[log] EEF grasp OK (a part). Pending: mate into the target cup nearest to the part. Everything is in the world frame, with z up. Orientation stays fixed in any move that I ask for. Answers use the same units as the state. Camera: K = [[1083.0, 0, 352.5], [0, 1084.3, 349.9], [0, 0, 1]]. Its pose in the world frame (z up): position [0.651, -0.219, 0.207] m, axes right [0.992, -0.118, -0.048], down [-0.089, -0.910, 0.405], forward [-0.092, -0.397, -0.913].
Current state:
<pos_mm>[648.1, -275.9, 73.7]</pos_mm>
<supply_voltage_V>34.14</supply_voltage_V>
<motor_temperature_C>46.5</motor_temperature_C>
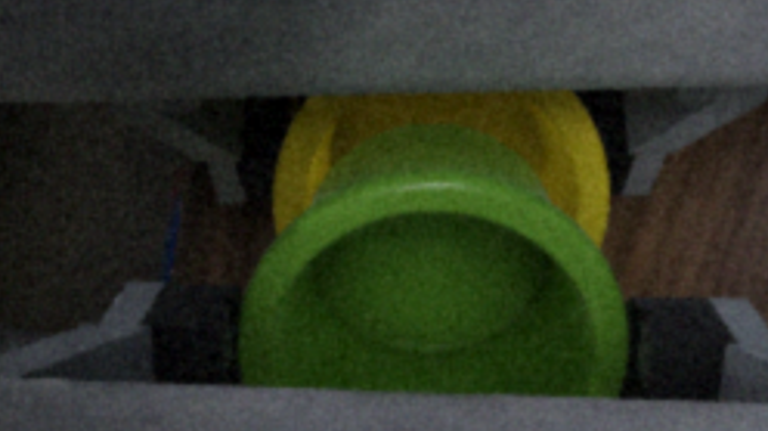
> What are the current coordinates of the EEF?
[648.1, -275.9, 73.7]
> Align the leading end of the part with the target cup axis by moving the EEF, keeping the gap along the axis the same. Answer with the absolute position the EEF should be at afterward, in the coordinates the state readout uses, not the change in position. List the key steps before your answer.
Now at [648.1, -275.9, 73.7]
Move by [2.1, 3.3, 0.0]
x: 648.1 + 2.1 = 650.2
y: -275.9 + 3.3 = -272.6
z: 73.7 + 0.0 = 73.7
Answer: [650.2, -272.6, 73.7]
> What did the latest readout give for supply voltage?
34.14 V
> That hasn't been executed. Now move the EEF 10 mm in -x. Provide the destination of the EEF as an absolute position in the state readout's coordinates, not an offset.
[638.1, -275.9, 73.7]
